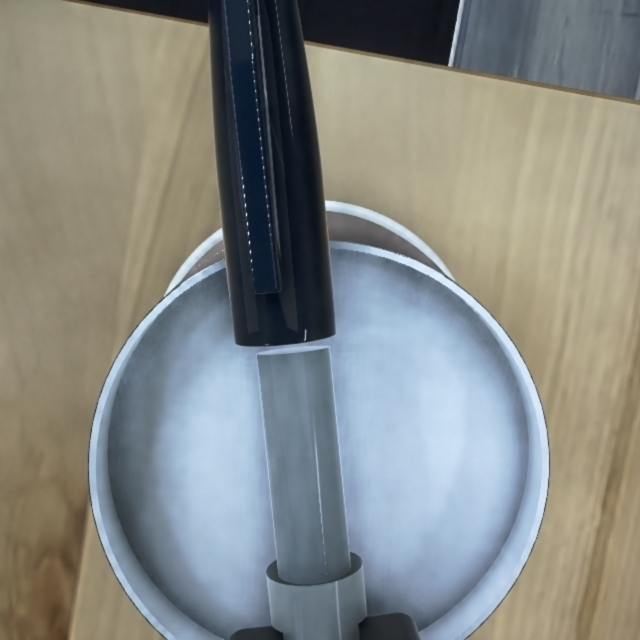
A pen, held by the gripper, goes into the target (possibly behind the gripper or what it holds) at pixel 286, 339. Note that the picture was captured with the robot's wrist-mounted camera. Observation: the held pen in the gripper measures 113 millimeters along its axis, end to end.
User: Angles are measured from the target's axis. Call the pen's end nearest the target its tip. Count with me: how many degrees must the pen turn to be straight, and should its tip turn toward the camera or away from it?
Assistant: 2 degrees, toward the camera.
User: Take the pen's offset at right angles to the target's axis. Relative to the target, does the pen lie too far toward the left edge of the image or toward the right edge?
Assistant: It lies too far toward the right edge.
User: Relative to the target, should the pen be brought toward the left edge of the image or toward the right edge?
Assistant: It should be brought toward the left edge.
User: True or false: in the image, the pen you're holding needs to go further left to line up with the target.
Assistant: True
